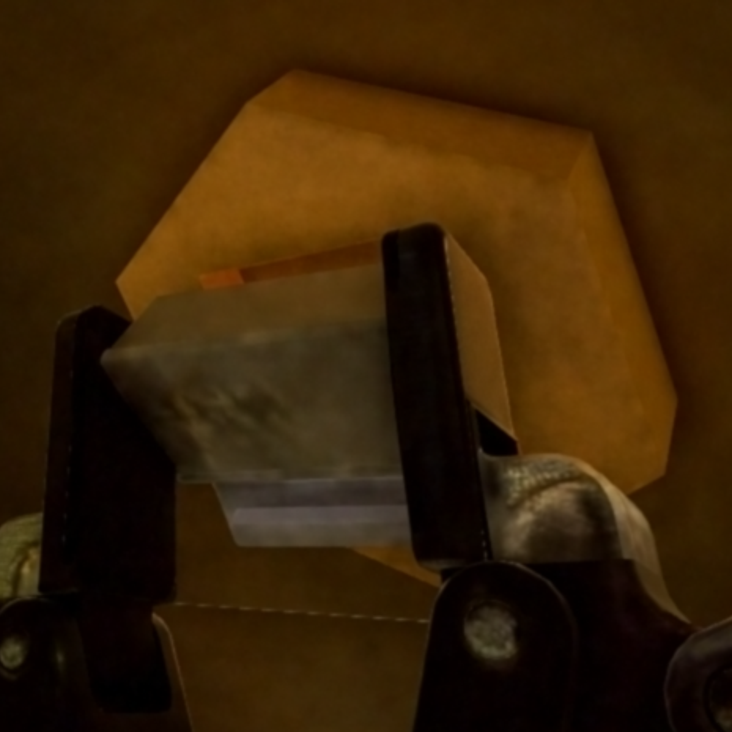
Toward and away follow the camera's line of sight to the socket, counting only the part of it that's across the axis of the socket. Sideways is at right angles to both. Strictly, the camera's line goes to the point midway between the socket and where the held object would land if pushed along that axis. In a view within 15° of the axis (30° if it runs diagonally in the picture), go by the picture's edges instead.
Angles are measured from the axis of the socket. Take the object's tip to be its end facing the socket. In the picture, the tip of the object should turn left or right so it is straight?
right
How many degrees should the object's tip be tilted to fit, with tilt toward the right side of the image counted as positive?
6°
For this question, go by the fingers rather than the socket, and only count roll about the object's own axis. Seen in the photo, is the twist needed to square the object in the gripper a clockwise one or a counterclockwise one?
It's a counterclockwise twist.
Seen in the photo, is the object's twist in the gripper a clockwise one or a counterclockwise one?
It's a clockwise twist.
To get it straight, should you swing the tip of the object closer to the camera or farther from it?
closer
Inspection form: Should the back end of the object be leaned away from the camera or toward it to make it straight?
The back end should be leaned 5° away from the camera.
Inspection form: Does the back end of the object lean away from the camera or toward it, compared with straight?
The back end leans 5° toward the camera.
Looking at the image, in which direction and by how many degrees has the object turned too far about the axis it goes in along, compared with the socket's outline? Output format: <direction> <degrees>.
clockwise 6
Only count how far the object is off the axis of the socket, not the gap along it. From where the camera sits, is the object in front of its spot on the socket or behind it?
in front
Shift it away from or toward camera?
Away
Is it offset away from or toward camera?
Toward
